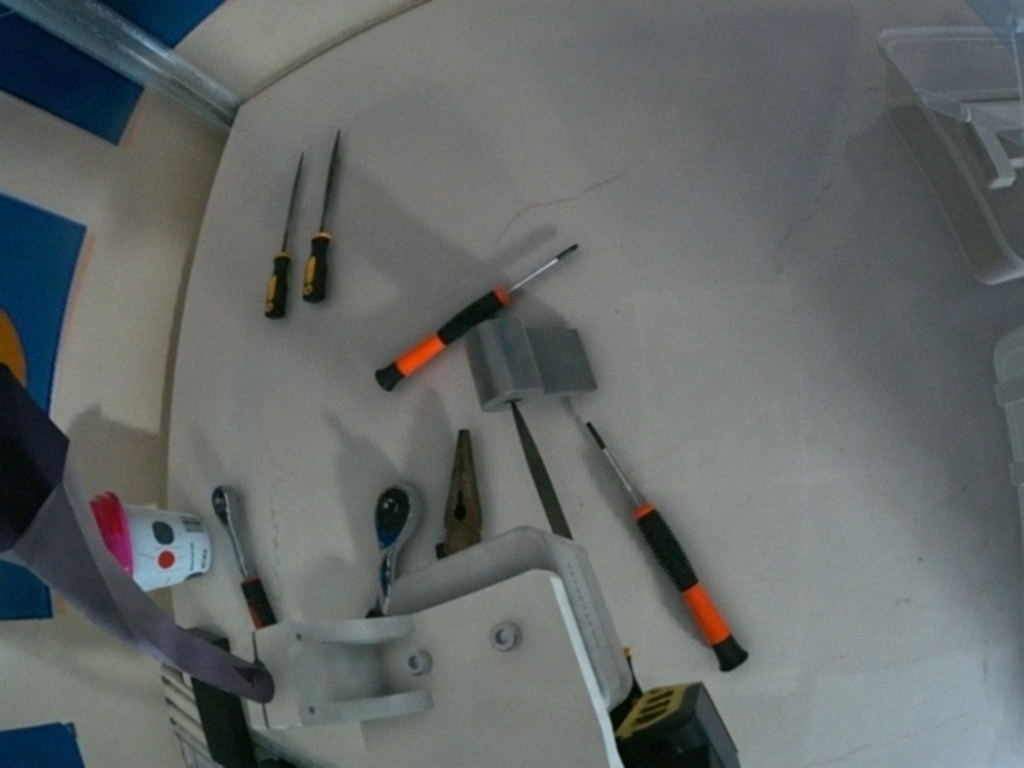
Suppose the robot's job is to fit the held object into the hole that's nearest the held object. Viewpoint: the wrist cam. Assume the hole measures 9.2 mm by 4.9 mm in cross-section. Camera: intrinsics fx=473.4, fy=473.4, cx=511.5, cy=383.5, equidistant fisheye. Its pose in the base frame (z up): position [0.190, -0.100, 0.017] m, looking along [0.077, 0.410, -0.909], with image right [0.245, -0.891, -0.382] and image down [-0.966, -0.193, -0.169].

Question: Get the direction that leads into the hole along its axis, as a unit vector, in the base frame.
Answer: [0.84, 0.54, 0.00]
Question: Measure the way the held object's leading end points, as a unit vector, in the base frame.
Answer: [0.77, 0.63, -0.13]
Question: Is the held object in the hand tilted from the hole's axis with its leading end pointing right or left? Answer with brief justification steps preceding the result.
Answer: Leading end at [512, 402]
50 mm back along its center line: [551, 506]
If it were straight, that would be at [544, 511]
The difference has a component of 8.0 px right
At about 2.39 px/mm, that's 8.0 / 2.39 = 3.3 mm
Its tail end leans asin(3.3 / 50) = 4° that way, so its leading end points left
Answer: Left
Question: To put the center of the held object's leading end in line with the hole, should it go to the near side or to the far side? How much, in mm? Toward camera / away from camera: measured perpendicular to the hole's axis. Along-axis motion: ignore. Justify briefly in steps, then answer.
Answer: Leading end at [512, 402], hole at [512, 401]
Gap along the axis ≈ 2.3 mm
Pushed straight in, it lands at [511, 398]
Its miss has a component of 3.2 px to the near side
Scale that way ≈ 0.56 px/mm
Offset = 3.2 / 0.56 = 5.7 mm
Answer: 5.7 mm to the far side
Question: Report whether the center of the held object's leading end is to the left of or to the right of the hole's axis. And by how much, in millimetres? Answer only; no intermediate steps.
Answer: 0.4 mm left
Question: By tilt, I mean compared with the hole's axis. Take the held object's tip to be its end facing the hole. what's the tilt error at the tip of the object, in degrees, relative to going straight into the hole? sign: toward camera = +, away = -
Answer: -9°
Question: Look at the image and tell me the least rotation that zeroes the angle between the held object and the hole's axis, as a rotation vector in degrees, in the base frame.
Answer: [4, -6, -7]
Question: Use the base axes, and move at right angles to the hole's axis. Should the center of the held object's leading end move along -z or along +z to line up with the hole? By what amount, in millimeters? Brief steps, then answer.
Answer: Move right ≈ 0.4 mm, along [0.51, -0.80, -0.33]
Move to the far side ≈ 5.6 mm, along [-0.18, 0.28, -0.95]
z: 0.4 × -0.33 + 5.6 × -0.95 = -5.5 mm
Answer: 5.5 mm -z
